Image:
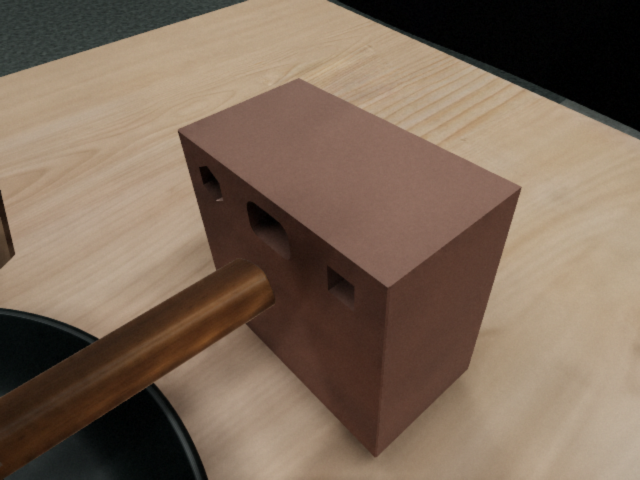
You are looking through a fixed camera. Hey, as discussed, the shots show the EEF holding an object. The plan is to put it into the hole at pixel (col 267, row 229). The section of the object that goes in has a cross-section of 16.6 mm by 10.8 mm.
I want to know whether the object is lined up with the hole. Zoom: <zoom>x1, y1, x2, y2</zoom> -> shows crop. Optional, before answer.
<zoom>60, 90, 400, 430</zoom>
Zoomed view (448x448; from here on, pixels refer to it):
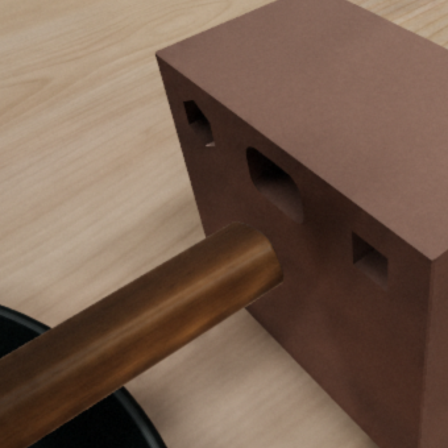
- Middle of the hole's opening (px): (273, 184)
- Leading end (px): (263, 248)
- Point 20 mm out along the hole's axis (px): (193, 231)
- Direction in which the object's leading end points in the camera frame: [0.75, -0.47, 0.46]

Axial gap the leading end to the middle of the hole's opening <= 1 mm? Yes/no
No
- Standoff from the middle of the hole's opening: 11.9 mm
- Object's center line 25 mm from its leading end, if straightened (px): (149, 320)
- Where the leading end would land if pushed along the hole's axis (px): (310, 218)

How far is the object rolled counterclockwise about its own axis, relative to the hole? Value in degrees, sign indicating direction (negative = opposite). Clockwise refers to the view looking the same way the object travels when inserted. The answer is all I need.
+17.6

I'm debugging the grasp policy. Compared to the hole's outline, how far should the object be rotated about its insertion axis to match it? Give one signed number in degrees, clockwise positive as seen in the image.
17.6°

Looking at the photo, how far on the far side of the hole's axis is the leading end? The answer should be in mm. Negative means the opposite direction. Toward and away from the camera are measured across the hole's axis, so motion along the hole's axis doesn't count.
-7.2

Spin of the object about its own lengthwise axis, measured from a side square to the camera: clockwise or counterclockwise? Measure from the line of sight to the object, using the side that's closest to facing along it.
Clockwise
